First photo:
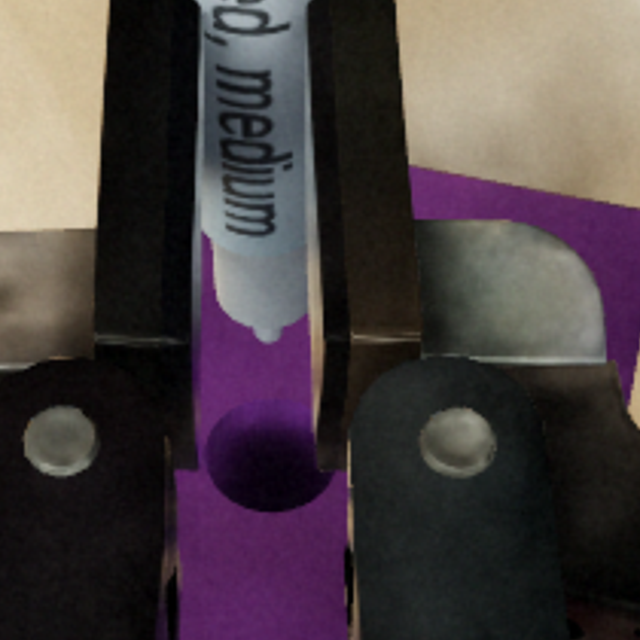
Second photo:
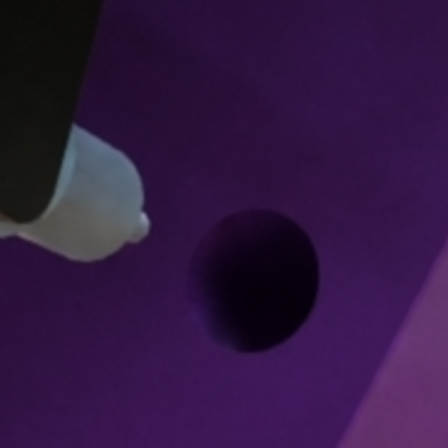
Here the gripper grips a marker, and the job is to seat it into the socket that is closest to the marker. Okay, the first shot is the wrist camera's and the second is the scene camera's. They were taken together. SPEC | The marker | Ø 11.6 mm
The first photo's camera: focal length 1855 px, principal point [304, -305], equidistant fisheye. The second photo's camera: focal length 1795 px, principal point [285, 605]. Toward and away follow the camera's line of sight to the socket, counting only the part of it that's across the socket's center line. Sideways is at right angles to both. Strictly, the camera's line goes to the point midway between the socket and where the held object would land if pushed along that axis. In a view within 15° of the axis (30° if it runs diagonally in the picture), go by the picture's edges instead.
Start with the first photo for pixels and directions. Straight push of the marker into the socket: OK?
Yes. It's lined up and straight, so guide it straight in.
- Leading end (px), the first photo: [268, 336]
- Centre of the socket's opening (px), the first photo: [271, 454]
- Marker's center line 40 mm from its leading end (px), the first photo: [259, 72]
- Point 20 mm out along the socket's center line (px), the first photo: [270, 356]
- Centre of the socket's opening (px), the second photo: [251, 280]
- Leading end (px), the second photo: [140, 229]
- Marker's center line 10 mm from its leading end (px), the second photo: [84, 200]
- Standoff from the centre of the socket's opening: 24 mm
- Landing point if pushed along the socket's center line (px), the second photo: [252, 281]
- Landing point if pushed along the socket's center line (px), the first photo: [270, 453]
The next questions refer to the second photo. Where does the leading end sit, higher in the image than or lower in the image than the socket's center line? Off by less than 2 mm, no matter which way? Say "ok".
ok
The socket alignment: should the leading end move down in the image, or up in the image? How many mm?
0 mm
